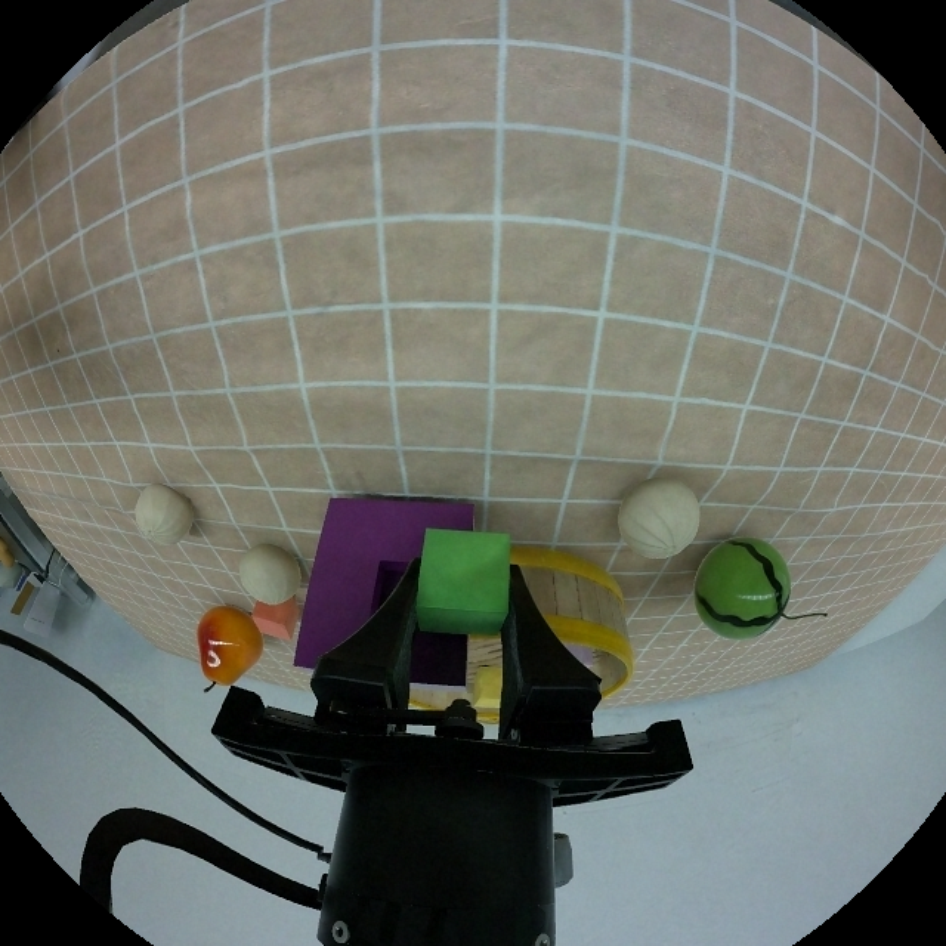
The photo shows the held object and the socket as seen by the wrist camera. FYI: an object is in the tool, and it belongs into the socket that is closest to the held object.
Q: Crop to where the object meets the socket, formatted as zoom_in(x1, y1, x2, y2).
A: zoom_in(240, 450, 580, 790)
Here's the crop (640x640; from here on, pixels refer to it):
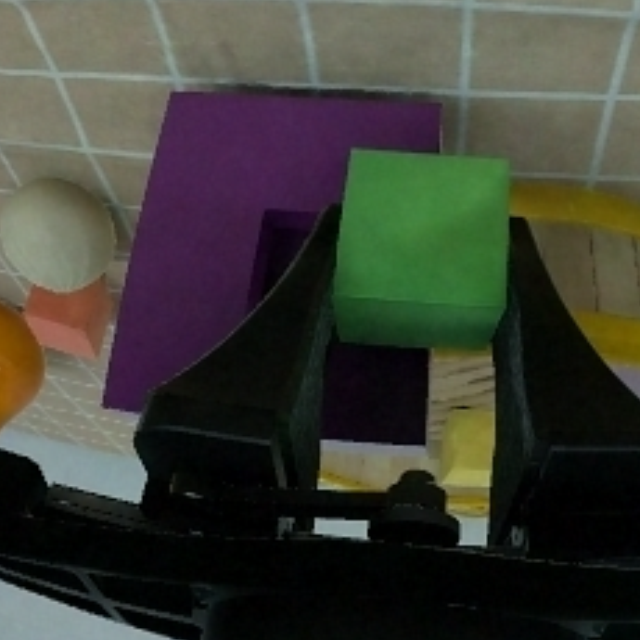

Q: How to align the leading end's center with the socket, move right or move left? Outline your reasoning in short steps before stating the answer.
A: Leading end at (418, 282), socket at (320, 275)
Gap along the axis ≈ 8.4 mm
Pushed straight in, it lands at (419, 292)
Its miss has a component of 90.8 px right
Scale that way ≈ 3.92 px/mm
Offset = 90.8 / 3.92 = 23.2 mm
So: left

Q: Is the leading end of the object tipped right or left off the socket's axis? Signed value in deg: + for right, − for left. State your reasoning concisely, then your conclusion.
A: Leading end at (418, 282)
30 mm back along its center line: (425, 232)
If it were straight, that would be at (415, 238)
The difference has a component of 12.3 px right
At about 4.84 px/mm, that's 12.3 / 4.84 = 2.5 mm
Its back end leans asin(2.5 / 30) = 5° that way, so its leading end points left
So: -5

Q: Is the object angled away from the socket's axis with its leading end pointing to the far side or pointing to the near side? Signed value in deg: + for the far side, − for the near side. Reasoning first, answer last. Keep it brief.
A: Leading end at (418, 282)
30 mm back along its center line: (425, 232)
If it were straight, that would be at (415, 238)
The difference has a component of 3.6 px to the far side
At about 4.51 px/mm, that's 3.6 / 4.51 = 0.8 mm
Its back end leans asin(0.8 / 30) = 2° that way, so its leading end points to the near side
So: -2

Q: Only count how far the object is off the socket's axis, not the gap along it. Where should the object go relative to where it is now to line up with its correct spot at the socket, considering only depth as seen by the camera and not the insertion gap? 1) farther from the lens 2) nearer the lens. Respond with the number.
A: 1

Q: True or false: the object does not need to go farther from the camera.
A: False

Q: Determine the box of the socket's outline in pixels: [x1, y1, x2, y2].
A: [241, 208, 397, 347]
